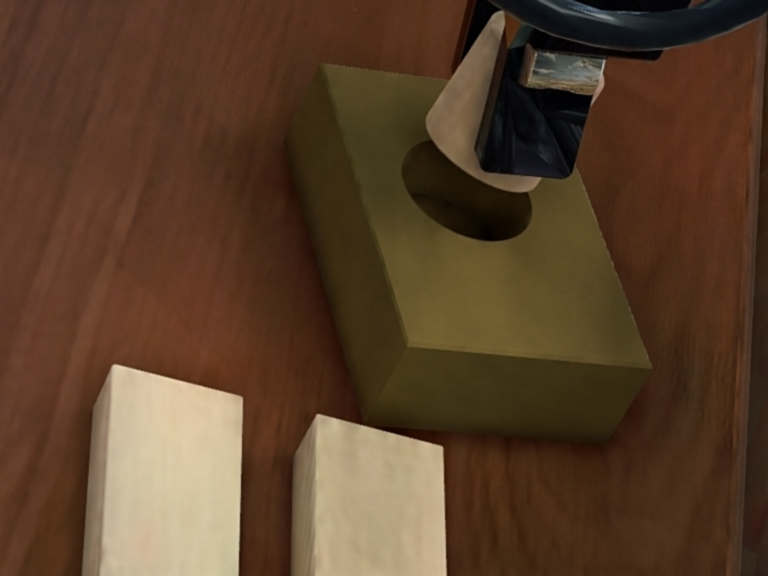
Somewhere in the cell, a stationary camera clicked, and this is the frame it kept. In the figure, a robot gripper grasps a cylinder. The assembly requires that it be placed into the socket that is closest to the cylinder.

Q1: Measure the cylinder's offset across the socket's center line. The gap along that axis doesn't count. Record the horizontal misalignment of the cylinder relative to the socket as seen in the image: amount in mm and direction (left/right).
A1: 1 mm left
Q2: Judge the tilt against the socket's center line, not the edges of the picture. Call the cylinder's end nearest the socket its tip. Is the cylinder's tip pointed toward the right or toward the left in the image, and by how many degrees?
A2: Toward the left, 5°
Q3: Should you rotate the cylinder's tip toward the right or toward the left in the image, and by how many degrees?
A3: Toward the right, 5°
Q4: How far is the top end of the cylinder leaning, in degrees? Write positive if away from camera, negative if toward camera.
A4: +13°
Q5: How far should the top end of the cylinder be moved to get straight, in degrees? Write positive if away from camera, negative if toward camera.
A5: -13°
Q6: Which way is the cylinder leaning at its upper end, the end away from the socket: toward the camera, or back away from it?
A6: Back away from it
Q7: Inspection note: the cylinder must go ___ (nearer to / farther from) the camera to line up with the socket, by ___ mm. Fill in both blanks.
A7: Nearer to, 1 mm
